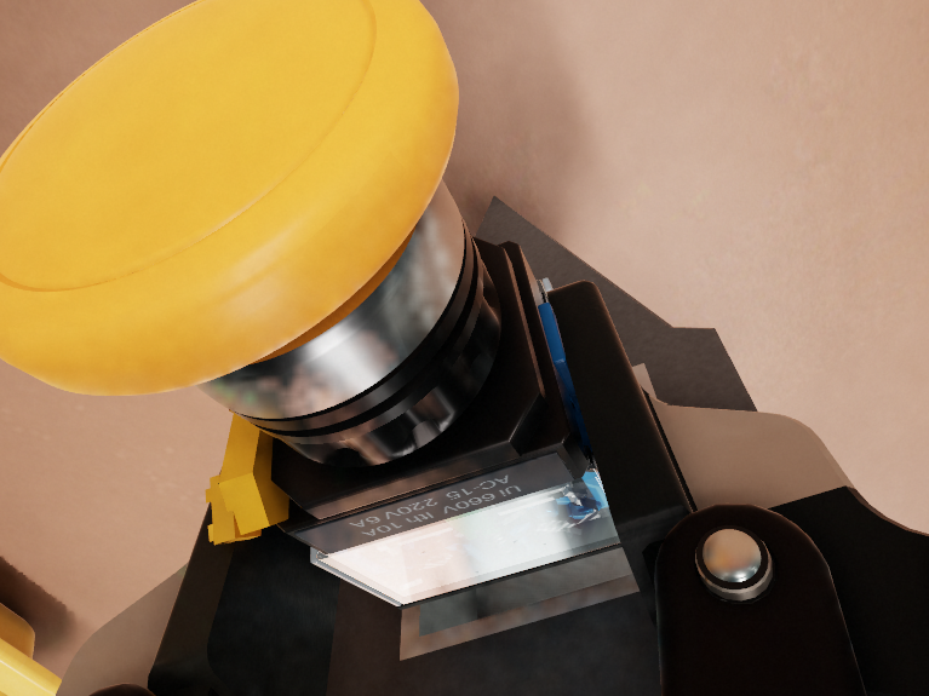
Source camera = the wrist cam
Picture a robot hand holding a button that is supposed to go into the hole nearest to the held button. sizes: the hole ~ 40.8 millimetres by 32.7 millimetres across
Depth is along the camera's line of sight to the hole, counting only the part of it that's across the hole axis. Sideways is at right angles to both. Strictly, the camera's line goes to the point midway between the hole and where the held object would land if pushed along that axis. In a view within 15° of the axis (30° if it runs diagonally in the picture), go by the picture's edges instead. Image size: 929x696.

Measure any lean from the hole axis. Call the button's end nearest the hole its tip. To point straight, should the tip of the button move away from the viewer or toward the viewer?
toward
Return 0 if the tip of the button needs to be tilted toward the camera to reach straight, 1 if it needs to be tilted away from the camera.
0
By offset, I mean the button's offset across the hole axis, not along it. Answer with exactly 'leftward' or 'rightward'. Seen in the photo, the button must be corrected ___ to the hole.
rightward
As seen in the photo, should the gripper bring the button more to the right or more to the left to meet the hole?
It should bring it more to the right.
